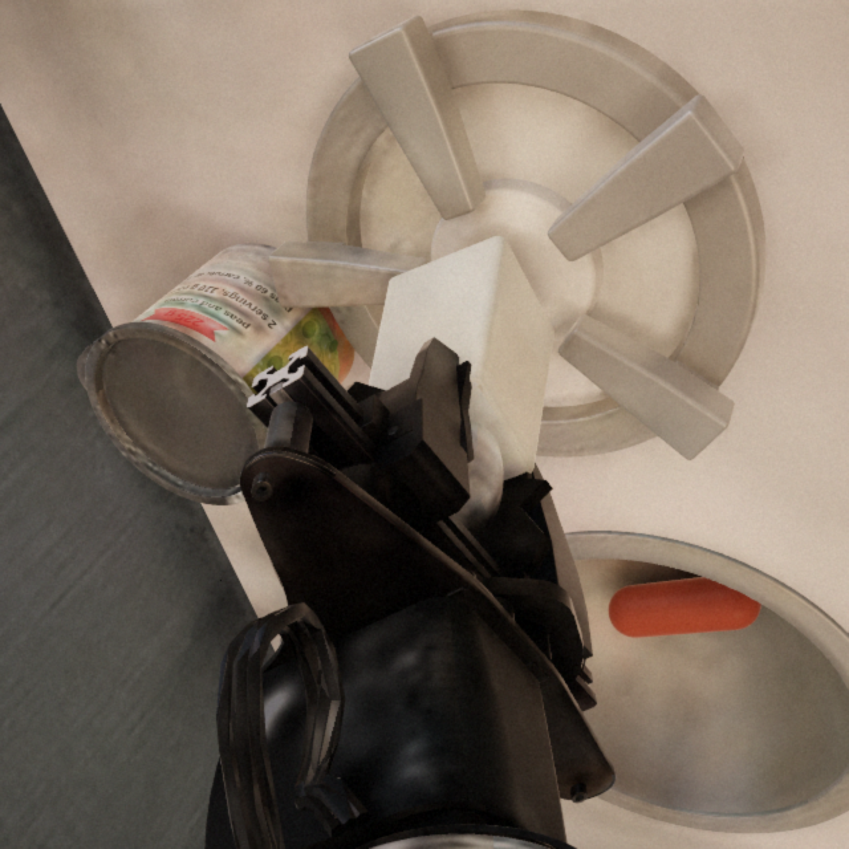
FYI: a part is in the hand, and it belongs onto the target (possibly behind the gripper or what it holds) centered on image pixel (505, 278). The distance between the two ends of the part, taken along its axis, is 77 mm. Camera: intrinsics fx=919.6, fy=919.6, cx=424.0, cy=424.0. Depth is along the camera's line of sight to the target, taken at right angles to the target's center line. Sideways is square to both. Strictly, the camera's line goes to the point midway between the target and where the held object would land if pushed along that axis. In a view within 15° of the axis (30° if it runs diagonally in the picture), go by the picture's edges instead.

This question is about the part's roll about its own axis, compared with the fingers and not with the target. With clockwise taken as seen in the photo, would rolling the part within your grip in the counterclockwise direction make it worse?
No
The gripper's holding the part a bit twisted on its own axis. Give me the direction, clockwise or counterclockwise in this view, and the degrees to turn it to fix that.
Counterclockwise, 5.4°
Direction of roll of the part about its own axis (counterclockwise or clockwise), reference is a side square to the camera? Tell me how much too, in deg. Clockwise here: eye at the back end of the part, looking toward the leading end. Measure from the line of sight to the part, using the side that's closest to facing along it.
34.9° counterclockwise
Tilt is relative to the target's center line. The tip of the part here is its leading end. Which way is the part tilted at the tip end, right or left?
Left
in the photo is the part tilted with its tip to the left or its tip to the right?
left
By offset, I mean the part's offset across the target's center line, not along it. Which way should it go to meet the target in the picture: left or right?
Right
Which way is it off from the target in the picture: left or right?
Left
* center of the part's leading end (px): x=472, y=307
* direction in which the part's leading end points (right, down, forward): [0.14, -0.65, 0.75]
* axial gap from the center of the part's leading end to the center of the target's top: 19 mm
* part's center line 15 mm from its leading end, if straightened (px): x=450, y=336
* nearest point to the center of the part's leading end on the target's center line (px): x=481, y=311
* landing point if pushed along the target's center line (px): x=496, y=274
